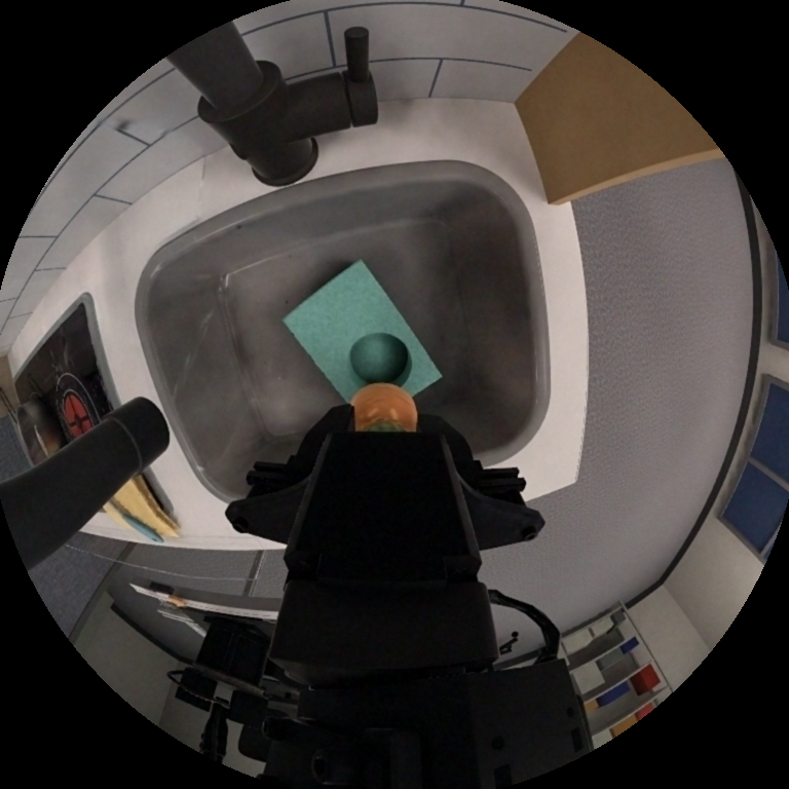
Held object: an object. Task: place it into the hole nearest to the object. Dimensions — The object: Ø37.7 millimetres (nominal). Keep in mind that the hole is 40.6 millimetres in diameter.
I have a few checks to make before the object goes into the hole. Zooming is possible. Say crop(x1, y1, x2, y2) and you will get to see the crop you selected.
crop(280, 250, 500, 470)
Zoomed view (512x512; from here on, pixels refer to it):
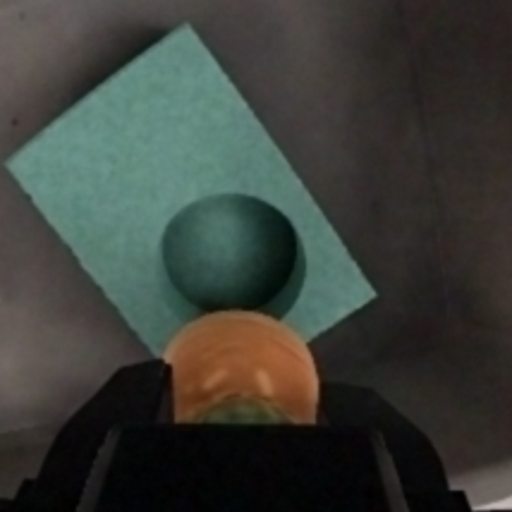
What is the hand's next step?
Tilt the object's rear end 8° toward the camera, pivoting on its leading end. Shift the object 21.6 mm toward the camera. Then guide it straight in.
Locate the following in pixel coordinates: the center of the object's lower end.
(236, 378)
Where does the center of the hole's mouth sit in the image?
(230, 267)
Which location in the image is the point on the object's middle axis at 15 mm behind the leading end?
(239, 413)
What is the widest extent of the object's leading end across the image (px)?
154 px
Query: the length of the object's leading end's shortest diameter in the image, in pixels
132 px
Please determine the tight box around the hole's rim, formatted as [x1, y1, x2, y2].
[155, 193, 305, 339]
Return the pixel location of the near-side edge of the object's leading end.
(232, 307)
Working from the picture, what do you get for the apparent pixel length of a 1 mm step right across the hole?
3.8
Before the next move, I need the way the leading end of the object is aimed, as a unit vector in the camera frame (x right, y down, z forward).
[-0.07, -0.46, 0.89]
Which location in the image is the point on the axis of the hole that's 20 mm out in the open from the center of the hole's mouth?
(231, 286)
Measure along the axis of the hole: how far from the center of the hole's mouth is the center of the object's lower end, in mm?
Unclear from nearly end-on: about 21 to 40 mm. A look from the side would settle it.
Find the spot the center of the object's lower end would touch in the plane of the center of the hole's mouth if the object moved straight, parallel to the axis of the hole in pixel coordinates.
(234, 343)
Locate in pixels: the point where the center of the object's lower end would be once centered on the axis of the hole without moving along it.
(231, 292)
